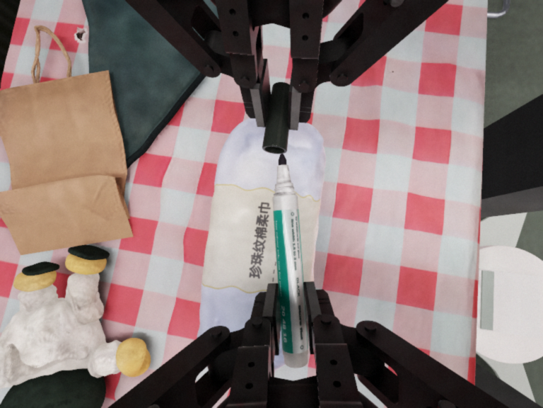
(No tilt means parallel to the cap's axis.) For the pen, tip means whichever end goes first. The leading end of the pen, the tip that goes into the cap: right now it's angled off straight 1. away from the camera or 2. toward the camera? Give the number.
2
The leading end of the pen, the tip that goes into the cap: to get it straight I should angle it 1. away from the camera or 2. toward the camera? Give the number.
1
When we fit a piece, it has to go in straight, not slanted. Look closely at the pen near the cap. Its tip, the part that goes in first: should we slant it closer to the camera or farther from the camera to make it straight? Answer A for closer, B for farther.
B
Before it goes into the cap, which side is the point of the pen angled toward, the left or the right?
It's angled toward the left.
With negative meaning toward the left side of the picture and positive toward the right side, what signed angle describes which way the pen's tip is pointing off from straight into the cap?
-11°
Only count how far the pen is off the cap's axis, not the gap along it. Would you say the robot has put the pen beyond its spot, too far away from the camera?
No
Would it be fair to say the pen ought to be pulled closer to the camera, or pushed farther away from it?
pushed
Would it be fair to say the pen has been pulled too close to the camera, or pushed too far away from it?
pulled
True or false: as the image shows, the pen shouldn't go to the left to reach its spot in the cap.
False
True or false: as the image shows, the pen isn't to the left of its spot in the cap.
True
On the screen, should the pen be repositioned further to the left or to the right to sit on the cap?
It should be repositioned further to the left.
